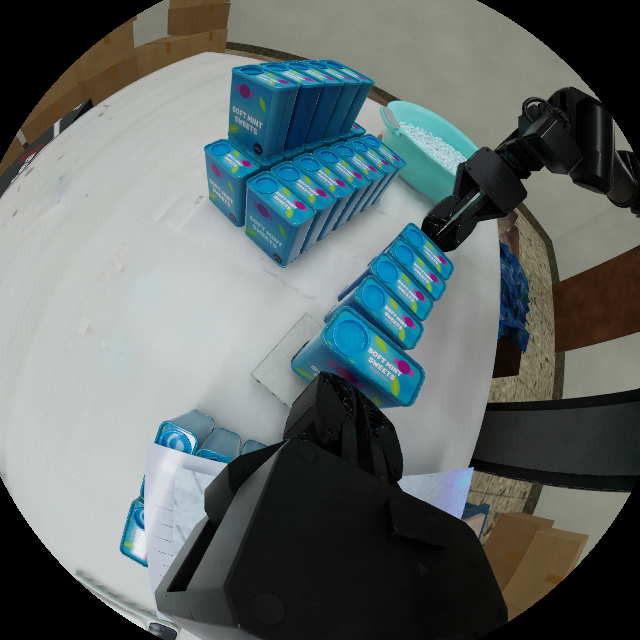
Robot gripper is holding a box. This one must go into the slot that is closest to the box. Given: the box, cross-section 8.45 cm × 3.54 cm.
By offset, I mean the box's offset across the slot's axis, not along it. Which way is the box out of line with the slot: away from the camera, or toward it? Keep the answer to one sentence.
It is out of line toward the camera.

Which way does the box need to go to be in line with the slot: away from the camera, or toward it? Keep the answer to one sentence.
It needs to go away from the camera.

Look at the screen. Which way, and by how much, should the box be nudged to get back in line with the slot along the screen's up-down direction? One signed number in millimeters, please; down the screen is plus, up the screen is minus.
-2 mm

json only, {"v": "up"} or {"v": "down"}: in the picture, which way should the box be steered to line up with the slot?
{"v": "up"}

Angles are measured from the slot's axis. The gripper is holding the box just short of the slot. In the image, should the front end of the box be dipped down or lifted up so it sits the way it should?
up

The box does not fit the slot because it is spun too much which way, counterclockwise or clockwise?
counterclockwise

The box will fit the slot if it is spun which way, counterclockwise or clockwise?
clockwise

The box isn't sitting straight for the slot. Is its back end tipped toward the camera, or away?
Away

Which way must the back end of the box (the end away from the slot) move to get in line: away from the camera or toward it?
Toward it
